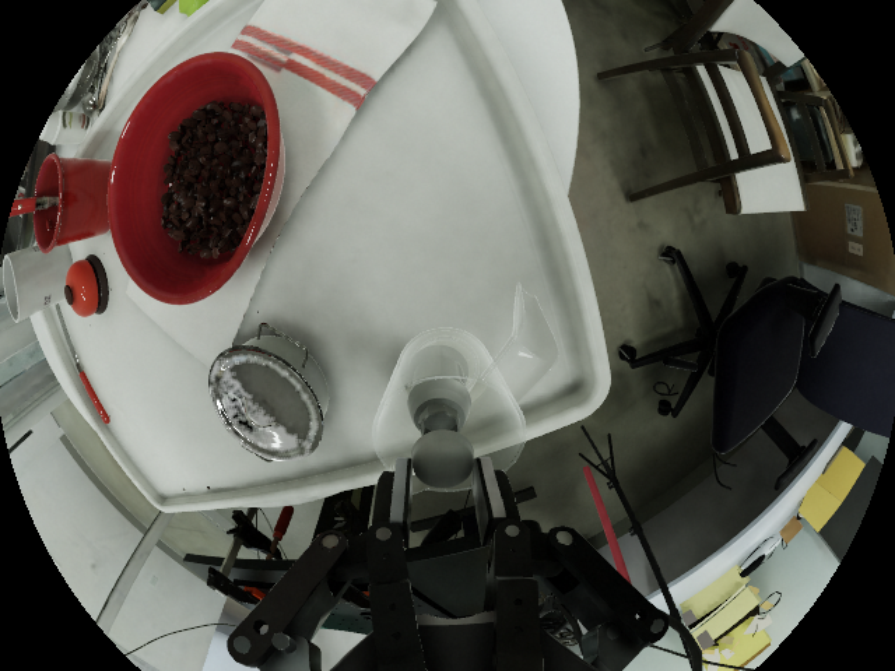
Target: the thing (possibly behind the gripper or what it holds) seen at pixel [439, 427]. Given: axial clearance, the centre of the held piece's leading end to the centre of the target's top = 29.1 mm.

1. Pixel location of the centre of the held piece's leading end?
[442, 456]

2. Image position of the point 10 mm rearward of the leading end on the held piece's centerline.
[443, 468]

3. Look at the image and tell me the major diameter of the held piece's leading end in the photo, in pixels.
63 px

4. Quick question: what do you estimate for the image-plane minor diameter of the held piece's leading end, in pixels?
50 px

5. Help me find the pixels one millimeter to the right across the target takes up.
1.8

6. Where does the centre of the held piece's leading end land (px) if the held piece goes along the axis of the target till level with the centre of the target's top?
[441, 420]

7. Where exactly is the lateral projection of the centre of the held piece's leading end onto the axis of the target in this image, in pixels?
[440, 464]

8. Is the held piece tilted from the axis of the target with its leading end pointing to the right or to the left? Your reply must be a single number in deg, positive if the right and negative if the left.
-1.3

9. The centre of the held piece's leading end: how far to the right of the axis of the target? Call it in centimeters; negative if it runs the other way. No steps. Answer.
0.09

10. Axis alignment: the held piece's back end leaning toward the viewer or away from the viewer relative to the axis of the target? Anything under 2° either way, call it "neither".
toward

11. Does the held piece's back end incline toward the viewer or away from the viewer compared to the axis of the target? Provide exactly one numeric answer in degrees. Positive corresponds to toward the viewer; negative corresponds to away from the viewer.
7.7

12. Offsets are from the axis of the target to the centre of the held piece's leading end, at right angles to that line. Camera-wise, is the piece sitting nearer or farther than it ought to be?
nearer

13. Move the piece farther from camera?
Yes
